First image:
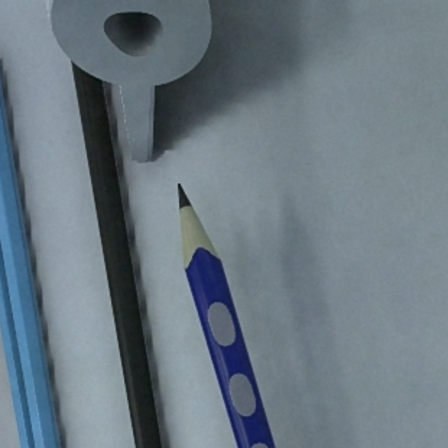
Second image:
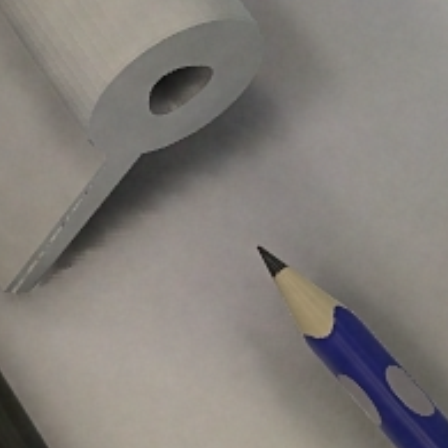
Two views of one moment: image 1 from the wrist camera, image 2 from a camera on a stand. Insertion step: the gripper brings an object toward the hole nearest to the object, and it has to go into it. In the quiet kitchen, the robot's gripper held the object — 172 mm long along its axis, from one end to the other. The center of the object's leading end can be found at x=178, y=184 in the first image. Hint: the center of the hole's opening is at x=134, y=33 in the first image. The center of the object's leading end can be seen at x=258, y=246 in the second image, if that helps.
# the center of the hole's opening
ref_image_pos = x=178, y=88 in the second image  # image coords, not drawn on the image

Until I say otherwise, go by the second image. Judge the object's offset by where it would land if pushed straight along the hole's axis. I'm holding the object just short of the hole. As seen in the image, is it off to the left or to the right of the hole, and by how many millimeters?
To the left, 3 mm
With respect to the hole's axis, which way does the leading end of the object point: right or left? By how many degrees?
5° left
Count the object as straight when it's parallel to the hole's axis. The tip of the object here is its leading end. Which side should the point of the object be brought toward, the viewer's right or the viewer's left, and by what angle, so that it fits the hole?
The viewer's right, 5°
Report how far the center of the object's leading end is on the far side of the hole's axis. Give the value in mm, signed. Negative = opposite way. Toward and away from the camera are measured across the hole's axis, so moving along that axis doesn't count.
8
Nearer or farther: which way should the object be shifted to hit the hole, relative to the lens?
Nearer
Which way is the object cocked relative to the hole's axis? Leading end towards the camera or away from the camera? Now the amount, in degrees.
6° towards
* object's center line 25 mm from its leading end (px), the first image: x=216, y=312
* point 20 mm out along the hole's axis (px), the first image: x=153, y=155
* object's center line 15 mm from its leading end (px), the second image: x=332, y=331
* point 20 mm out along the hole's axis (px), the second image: x=260, y=202
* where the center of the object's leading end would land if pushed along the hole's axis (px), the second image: x=173, y=126
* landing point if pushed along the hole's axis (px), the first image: x=160, y=66
